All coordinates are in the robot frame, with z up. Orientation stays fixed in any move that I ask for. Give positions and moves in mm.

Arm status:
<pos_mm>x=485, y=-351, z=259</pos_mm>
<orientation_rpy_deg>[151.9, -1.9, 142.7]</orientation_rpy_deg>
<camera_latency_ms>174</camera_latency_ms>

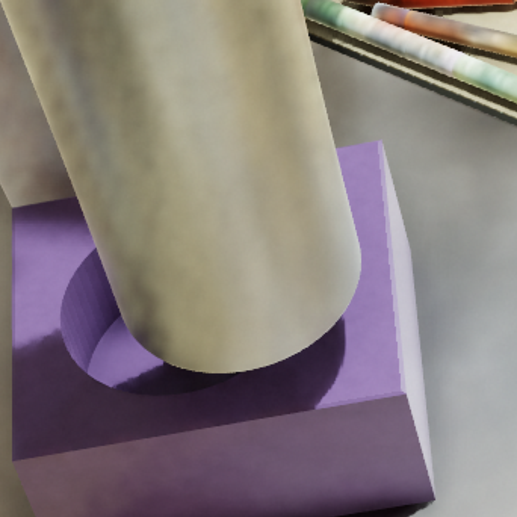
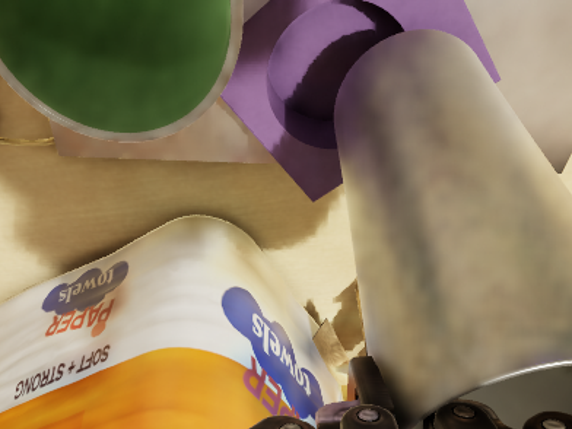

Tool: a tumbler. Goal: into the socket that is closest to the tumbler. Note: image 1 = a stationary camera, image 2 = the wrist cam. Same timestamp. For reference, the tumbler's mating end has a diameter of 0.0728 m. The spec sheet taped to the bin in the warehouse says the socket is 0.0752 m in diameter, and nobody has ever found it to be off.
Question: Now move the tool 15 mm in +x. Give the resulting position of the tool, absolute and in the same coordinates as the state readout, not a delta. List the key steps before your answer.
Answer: Now at x=485, y=-351, z=259
Move by x=15, y=0, z=0
x: 485 + 15 = 500
y: -351 + 0 = -351
z: 259 + 0 = 259
Answer: x=500, y=-351, z=259
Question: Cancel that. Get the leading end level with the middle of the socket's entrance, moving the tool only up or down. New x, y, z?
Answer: x=485, y=-351, z=234
